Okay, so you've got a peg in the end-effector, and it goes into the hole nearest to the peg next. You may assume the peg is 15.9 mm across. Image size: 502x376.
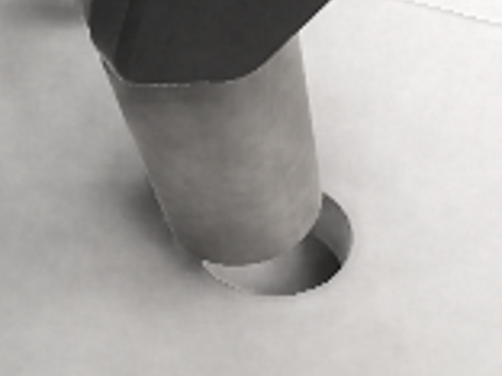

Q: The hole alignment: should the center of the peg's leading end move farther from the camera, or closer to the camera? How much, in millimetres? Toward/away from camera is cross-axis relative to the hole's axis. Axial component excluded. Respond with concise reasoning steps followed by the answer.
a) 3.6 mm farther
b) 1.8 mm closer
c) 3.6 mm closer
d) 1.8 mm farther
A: Leading end at (244, 201), hole at (272, 231)
Gap along the axis ≈ 6.6 mm
Pushed straight in, it lands at (244, 243)
Its miss has a component of 12.7 px closer to the camera
Scale that way ≈ 6.91 px/mm
Offset = 12.7 / 6.91 = 1.8 mm
Answer: d

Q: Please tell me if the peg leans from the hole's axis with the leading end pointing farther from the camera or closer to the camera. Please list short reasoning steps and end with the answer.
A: Leading end at (244, 201)
10 mm back along its center line: (226, 137)
If it were straight, that would be at (244, 125)
The difference has a component of 9.8 px closer to the camera
At about 7.1 px/mm, that's 9.8 / 7.1 = 1.4 mm
Its top leans asin(1.4 / 10) = 8° that way, so its leading end points farther from the camera
Answer: Farther

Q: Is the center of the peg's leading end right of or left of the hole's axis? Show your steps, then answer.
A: Leading end at (244, 201), hole at (272, 231)
Gap along the axis ≈ 6.6 mm
Pushed straight in, it lands at (244, 243)
Its miss has a component of 28.3 px left
Scale that way ≈ 9.24 px/mm
Offset = 28.3 / 9.24 = 3.1 mm
Answer: Left

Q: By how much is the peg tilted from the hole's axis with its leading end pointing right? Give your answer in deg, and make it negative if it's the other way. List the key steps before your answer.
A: Leading end at (244, 201)
10 mm back along its center line: (226, 137)
If it were straight, that would be at (244, 125)
The difference has a component of 17.9 px left
At about 10.86 px/mm, that's 17.9 / 10.86 = 1.6 mm
Its top leans asin(1.6 / 10) = 9° that way, so its leading end points right
Answer: +9
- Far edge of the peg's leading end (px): (244, 141)
